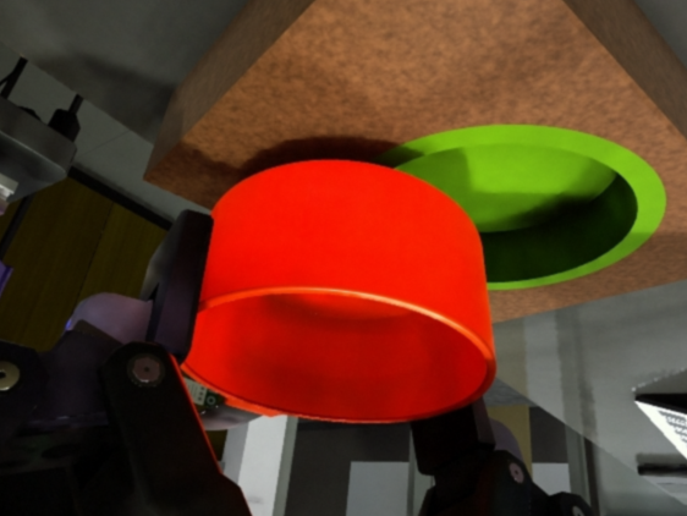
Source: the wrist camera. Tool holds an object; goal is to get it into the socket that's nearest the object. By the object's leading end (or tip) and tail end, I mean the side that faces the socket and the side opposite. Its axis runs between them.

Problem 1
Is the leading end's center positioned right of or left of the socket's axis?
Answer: left
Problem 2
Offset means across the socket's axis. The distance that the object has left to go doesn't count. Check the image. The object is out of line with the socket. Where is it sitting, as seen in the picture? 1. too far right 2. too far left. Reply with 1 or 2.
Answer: 2
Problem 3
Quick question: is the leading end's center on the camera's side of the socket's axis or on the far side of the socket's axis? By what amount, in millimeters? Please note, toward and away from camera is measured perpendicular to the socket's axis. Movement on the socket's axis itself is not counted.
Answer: 11 mm to the camera's side
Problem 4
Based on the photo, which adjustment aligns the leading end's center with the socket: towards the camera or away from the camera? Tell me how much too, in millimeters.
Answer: 11 mm away
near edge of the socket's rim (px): (510, 142)
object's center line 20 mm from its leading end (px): (337, 317)
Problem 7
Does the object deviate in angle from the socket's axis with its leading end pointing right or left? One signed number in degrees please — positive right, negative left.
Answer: -1
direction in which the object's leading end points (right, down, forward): [0.09, -0.80, 0.59]
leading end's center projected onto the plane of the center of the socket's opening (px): (350, 202)
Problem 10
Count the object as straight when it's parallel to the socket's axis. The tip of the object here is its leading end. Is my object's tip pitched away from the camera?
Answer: Yes.
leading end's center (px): (344, 250)
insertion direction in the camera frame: [0.10, -0.88, 0.47]
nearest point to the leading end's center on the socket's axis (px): (488, 275)
